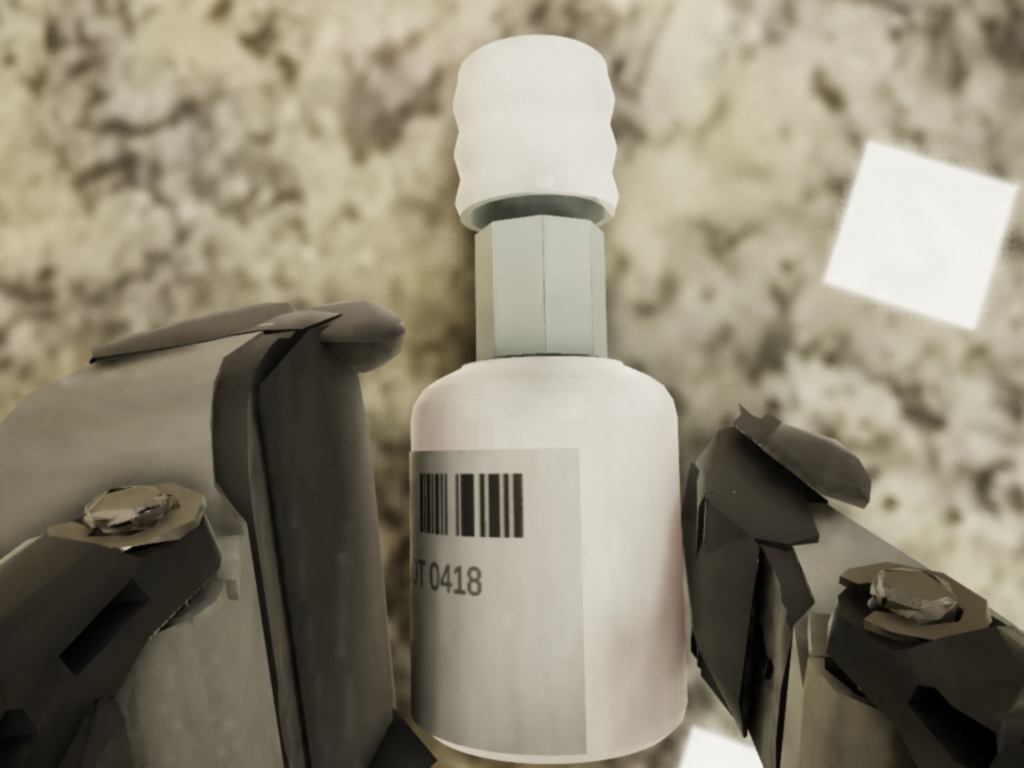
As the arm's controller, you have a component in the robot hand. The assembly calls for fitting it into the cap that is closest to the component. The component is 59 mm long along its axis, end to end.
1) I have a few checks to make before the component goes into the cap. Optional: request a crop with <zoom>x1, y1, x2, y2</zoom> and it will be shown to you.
<zoom>260, 70, 830, 640</zoom>
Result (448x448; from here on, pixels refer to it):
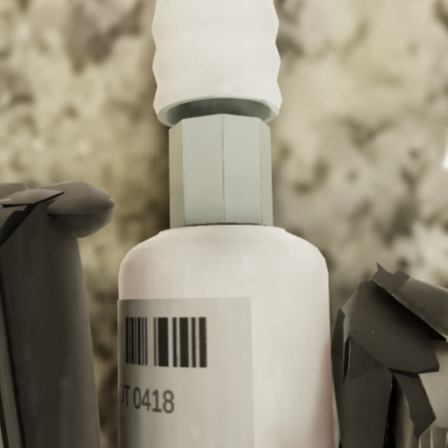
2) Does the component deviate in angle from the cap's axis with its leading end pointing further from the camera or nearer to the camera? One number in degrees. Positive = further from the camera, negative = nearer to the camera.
0
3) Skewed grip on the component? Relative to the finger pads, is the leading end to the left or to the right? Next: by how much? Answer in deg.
Right, 1 deg
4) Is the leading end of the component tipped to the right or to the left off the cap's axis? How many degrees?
Right, 1 deg
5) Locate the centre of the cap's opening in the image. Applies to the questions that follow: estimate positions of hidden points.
(217, 115)
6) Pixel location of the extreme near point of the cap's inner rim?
(217, 97)
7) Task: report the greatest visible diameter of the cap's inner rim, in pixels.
108 px
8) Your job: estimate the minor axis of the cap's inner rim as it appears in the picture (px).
32 px
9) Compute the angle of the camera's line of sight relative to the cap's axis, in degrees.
73 deg
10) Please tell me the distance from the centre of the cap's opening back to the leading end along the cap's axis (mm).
2.8 mm
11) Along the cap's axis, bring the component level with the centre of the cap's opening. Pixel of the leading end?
(219, 111)
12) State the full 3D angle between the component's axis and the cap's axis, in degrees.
1 deg
